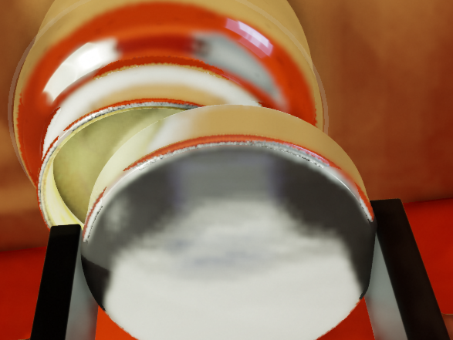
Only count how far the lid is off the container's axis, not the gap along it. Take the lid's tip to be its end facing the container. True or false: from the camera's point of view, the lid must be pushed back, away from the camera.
False
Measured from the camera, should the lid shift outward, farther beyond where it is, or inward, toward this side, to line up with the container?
Inward
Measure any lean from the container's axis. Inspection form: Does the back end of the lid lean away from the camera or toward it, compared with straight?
The back end leans 6° toward the camera.
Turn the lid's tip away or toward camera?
toward
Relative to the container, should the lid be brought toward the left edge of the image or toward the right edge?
It should be brought toward the left edge.
